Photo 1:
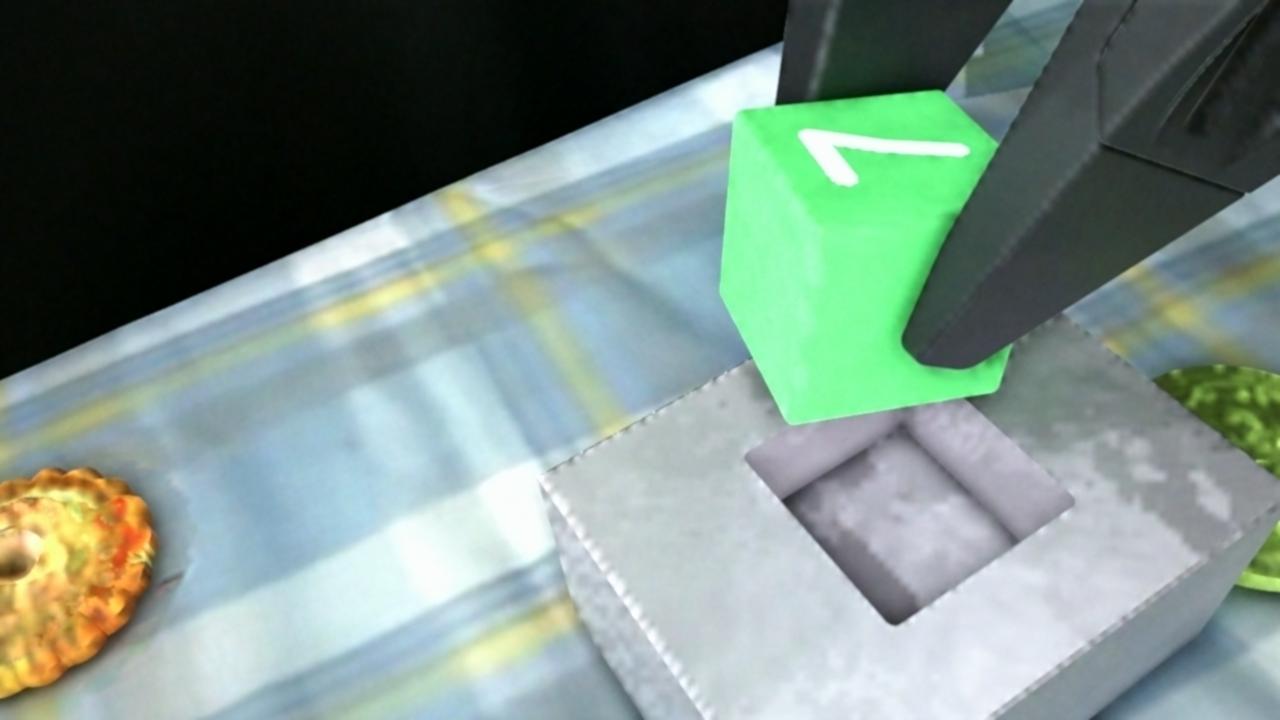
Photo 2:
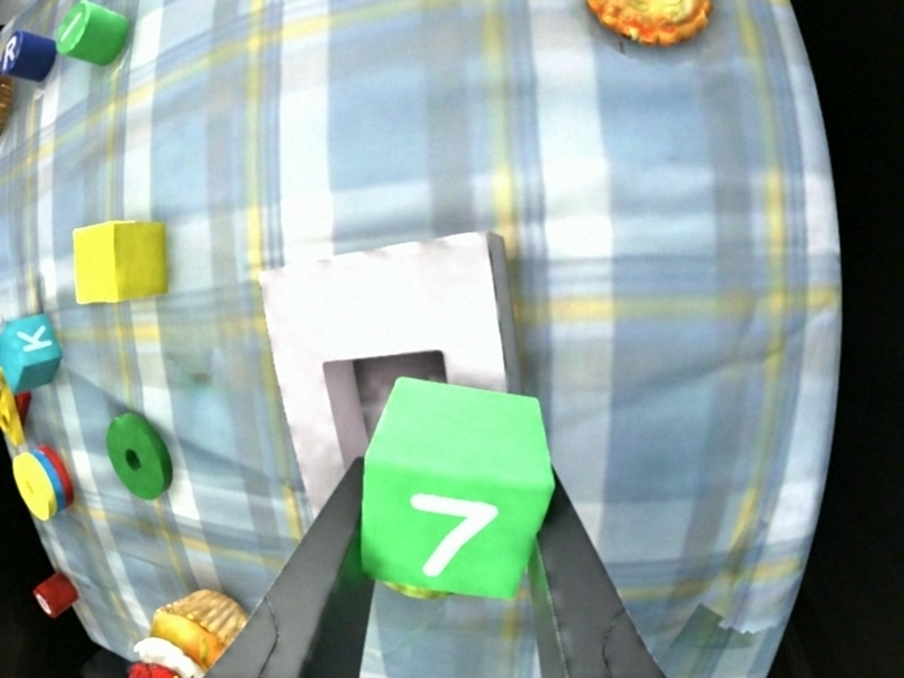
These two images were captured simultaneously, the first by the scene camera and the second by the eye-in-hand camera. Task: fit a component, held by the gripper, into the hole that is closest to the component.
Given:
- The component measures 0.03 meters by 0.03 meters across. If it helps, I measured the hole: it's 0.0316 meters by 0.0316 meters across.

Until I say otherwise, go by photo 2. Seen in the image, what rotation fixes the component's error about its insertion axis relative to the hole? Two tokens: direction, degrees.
anticlockwise 18

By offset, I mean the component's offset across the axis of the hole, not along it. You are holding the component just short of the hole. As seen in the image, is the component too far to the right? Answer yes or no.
Yes

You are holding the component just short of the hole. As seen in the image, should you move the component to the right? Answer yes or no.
No

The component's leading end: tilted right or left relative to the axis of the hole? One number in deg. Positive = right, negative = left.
-7

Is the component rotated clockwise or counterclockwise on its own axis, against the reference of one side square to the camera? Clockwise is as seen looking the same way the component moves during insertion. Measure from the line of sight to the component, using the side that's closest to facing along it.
Clockwise

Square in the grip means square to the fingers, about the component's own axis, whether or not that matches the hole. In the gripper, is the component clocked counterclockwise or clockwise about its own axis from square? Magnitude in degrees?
Clockwise, 10 degrees

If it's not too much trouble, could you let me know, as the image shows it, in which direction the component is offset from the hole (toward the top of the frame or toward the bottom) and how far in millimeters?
Toward the bottom of the frame, 2.2 mm

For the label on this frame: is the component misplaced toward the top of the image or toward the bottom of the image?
Bottom

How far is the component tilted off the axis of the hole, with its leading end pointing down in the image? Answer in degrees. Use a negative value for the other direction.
-9

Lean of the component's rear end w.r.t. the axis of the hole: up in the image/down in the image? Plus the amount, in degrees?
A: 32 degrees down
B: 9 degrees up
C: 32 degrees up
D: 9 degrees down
D

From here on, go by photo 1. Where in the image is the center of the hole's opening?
(904, 478)

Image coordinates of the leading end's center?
(850, 341)

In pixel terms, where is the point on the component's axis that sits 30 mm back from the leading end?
(886, 150)

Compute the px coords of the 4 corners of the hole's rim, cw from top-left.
(740, 455), (914, 353), (1079, 502), (892, 629)

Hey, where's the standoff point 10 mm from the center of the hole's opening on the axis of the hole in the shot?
(913, 434)

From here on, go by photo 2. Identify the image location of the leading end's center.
(458, 445)

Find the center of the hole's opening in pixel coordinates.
(390, 418)

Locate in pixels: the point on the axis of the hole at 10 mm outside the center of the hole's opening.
(376, 432)

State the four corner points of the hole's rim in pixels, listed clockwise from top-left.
(321, 361), (442, 348), (461, 473), (346, 476)

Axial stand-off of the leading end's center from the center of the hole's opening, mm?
8.2 mm

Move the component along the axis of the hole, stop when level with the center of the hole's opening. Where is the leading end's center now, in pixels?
(464, 432)

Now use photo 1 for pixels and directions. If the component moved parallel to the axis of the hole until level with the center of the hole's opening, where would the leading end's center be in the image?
(847, 378)
